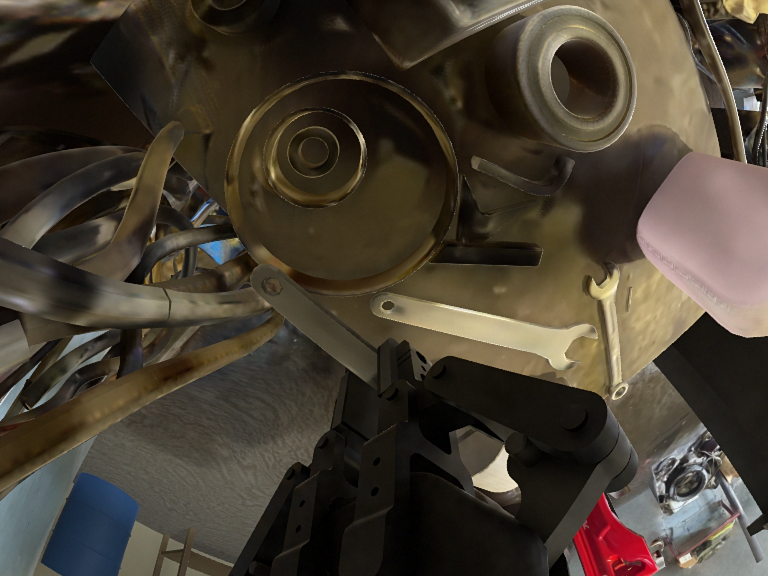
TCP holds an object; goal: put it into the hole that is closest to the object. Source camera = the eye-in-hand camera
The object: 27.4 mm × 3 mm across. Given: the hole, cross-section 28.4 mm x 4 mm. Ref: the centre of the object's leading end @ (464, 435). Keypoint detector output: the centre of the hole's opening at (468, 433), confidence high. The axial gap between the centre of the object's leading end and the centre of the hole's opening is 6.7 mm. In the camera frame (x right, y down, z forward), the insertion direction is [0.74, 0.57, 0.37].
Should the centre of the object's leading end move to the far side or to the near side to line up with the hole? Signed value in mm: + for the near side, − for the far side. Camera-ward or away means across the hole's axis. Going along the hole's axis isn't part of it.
-4

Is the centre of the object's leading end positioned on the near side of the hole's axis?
Yes

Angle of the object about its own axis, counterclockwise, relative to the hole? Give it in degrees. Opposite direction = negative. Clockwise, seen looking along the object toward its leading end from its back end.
-4.4

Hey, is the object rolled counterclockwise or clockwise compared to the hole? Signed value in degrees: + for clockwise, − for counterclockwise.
4.4

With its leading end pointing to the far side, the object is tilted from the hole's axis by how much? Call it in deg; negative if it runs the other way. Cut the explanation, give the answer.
0.0

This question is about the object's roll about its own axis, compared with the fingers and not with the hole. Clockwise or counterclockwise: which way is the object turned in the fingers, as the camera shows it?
clockwise

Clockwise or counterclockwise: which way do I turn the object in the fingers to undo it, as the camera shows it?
counterclockwise

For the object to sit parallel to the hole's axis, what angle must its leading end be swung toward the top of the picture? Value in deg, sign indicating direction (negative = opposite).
5.3
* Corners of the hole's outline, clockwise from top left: (449, 443), (487, 416), (489, 422), (450, 449)
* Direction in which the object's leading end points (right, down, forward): [0.69, 0.64, 0.34]
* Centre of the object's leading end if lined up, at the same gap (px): (461, 429)
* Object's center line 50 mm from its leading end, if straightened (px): (397, 399)
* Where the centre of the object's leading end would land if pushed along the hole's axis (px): (471, 439)
